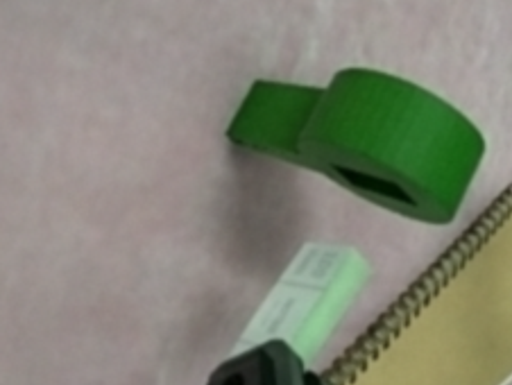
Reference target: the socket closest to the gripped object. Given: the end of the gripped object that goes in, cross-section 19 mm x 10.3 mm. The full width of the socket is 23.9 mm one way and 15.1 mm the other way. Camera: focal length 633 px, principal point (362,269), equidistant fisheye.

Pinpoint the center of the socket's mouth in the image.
(373,184)
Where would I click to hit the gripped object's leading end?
(338,255)
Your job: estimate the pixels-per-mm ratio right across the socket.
3.7
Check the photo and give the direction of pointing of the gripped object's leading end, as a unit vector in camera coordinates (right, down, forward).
[0.48, -0.79, 0.38]
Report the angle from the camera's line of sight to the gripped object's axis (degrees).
68
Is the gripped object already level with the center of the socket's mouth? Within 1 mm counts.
no
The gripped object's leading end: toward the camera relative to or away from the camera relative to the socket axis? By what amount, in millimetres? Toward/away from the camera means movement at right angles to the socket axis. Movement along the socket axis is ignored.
Unclear from this view: somewhere between 1 mm toward and 11 mm away. I'd look again from closer, or from another side.
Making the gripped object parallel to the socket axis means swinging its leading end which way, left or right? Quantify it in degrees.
5 degrees left
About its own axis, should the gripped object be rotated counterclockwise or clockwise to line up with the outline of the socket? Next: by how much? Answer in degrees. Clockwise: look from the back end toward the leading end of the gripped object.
14 degrees clockwise
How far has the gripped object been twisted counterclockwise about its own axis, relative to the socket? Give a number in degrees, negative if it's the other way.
14
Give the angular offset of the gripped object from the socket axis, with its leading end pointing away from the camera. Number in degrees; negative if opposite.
17
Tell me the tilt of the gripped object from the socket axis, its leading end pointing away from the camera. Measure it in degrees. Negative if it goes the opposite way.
17
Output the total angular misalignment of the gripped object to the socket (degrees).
18
